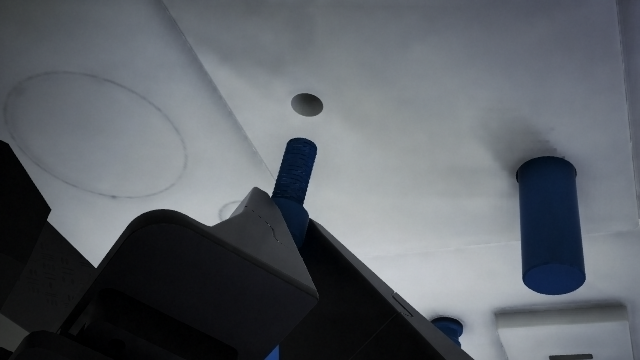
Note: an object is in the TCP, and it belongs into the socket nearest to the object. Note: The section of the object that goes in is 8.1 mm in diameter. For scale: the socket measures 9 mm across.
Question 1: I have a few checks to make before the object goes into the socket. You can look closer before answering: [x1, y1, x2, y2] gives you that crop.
[190, 0, 440, 250]
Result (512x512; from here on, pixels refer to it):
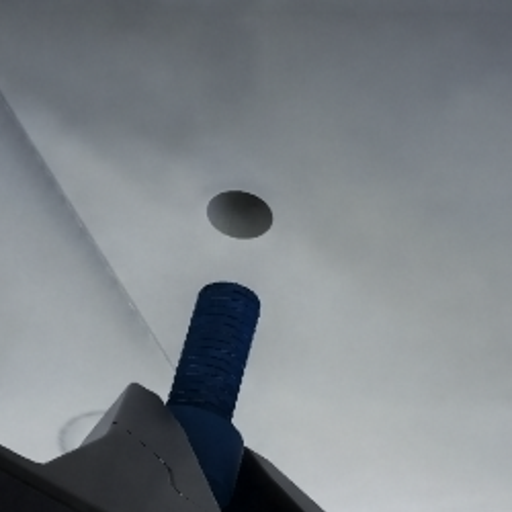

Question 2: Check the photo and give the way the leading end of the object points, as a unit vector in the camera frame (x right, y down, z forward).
[0.20, -0.81, 0.55]

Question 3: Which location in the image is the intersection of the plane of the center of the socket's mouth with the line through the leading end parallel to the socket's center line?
[251, 193]

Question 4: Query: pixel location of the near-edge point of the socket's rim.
[244, 192]

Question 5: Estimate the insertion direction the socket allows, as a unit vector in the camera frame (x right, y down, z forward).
[0.14, -0.77, 0.63]

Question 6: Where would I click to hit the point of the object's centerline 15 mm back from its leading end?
[202, 398]

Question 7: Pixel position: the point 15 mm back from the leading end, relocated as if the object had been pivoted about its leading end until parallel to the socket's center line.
[211, 392]

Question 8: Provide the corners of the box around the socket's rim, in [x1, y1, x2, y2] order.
[207, 191, 272, 239]

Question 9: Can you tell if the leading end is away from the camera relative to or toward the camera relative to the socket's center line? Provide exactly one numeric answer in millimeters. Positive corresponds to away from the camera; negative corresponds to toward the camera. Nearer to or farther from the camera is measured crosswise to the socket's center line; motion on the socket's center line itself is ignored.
-4.6

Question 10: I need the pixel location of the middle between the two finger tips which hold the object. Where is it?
[184, 443]

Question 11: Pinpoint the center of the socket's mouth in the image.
[239, 215]

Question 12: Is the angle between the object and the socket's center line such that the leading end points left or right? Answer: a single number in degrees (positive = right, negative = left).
3

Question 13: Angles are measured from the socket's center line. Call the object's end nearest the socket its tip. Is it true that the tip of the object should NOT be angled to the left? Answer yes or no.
no

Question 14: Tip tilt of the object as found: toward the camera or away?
As found, the tip is tilted 6° toward the camera.

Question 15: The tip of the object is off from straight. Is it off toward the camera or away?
toward
